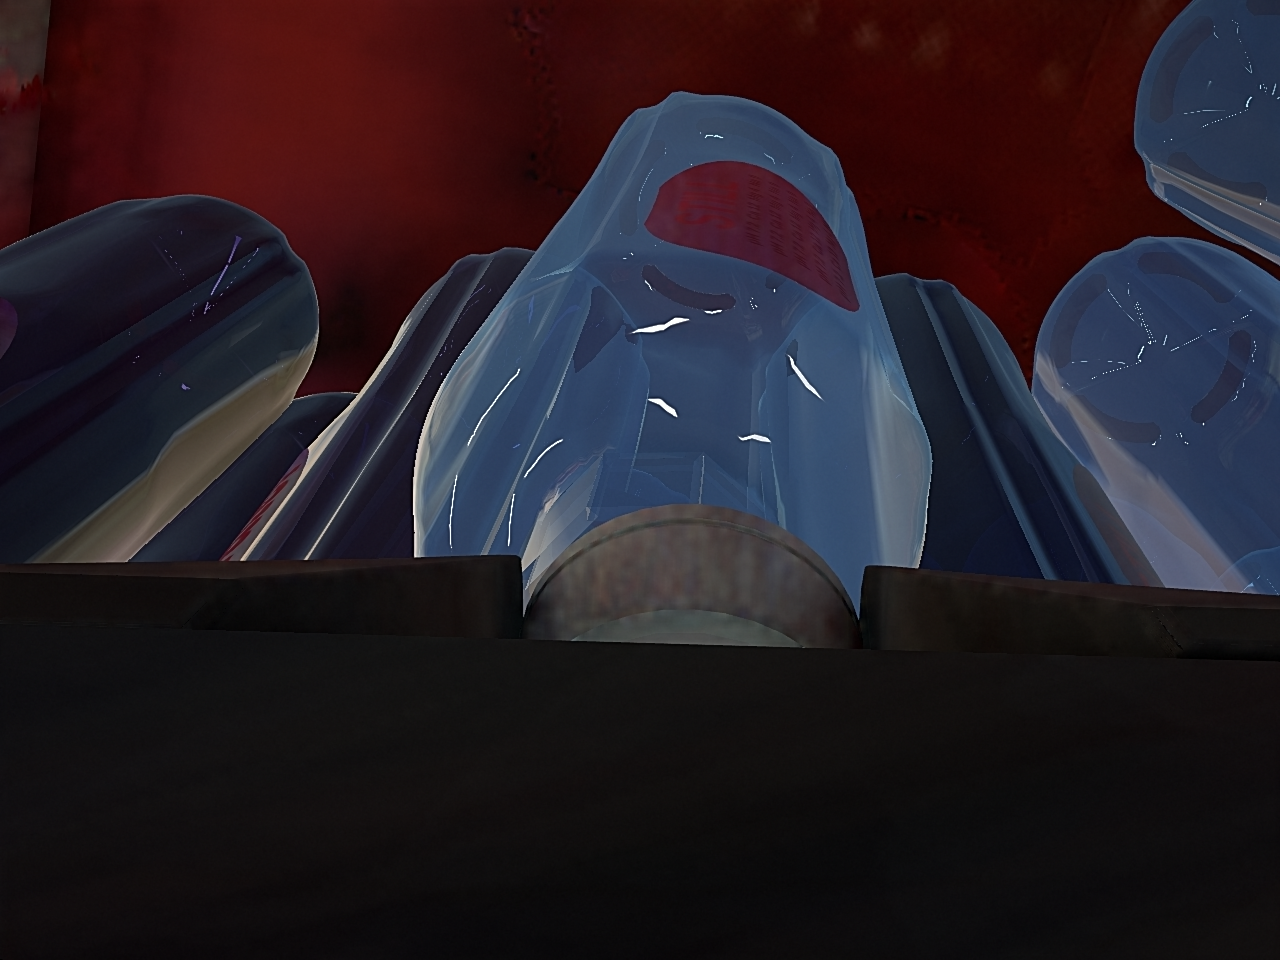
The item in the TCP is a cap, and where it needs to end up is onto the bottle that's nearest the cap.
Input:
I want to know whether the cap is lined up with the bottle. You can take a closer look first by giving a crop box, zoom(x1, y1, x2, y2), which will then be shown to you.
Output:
zoom(370, 310, 970, 910)
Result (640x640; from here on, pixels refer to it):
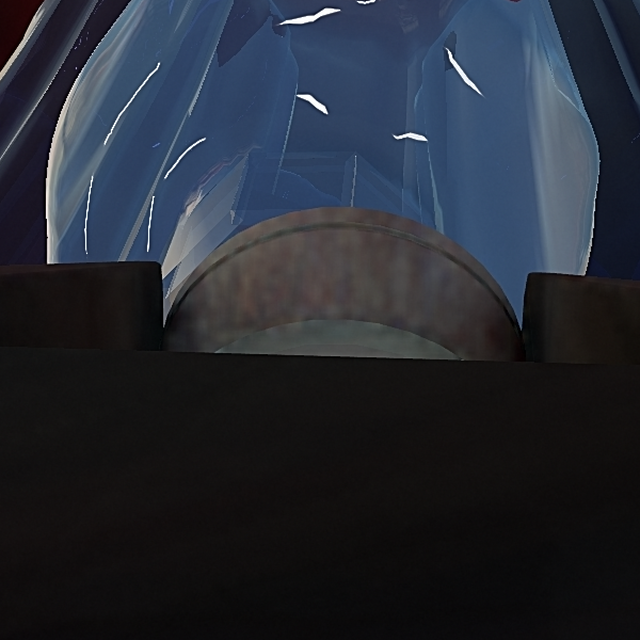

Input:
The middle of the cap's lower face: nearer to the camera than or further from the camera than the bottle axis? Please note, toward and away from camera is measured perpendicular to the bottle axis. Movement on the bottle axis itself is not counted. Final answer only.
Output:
Further

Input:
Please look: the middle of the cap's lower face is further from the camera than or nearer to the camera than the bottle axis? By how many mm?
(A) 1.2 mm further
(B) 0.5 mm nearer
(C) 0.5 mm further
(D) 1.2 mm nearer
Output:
A

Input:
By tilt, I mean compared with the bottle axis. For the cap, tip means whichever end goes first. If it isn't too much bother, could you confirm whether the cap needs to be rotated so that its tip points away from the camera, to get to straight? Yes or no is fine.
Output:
Yes

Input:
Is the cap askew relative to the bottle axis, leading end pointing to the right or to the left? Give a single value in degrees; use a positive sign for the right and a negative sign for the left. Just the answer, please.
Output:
-1

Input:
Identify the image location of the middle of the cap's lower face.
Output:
(341, 372)

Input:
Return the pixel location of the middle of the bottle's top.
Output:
(296, 341)

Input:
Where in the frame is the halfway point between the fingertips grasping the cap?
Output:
(341, 340)

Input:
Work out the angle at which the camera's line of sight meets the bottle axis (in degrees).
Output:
26°

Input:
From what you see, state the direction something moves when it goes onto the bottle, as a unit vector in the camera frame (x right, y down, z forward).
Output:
[0.07, -0.34, 0.94]

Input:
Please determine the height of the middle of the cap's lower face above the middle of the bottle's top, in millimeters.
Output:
2.4 mm

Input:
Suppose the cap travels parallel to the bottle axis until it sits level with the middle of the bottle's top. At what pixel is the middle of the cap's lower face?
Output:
(342, 360)
